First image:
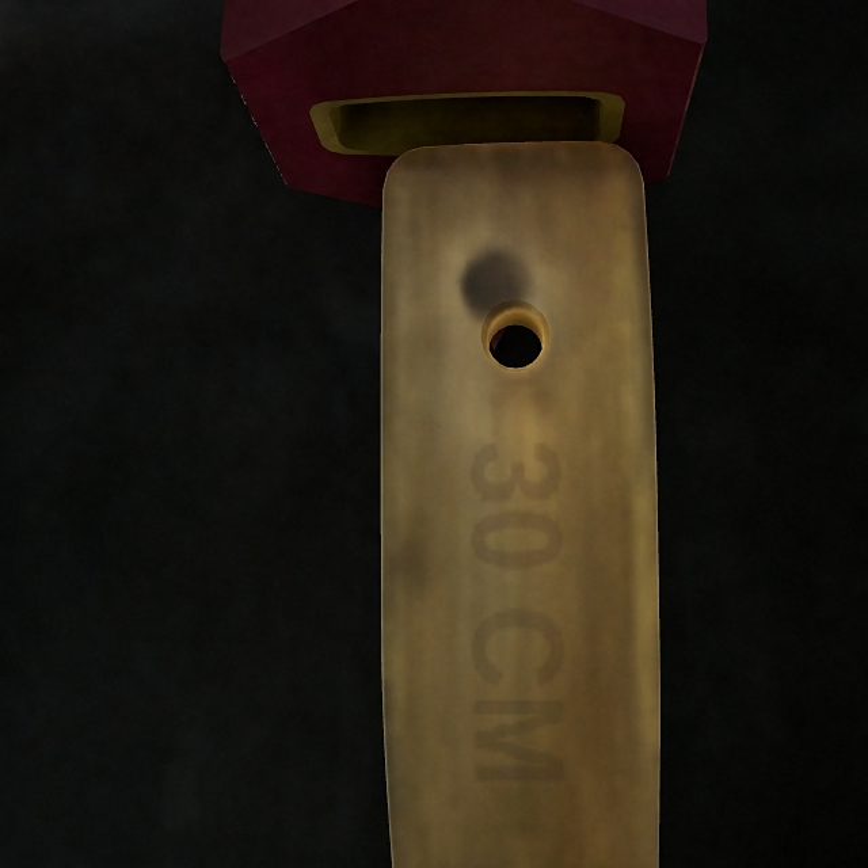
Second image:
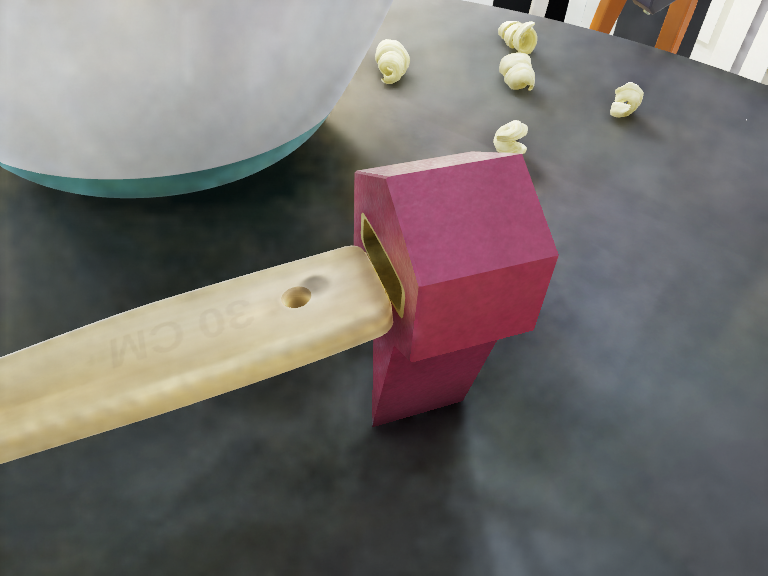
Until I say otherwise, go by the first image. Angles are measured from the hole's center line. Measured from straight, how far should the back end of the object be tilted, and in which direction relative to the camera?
7°, toward the camera

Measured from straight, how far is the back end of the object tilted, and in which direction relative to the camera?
7°, away from the camera

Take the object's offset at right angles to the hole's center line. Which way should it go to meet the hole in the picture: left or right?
Left

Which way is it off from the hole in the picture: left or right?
Right

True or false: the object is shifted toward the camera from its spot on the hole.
False

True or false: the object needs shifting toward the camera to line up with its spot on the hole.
True

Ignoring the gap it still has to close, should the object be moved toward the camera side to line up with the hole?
Yes
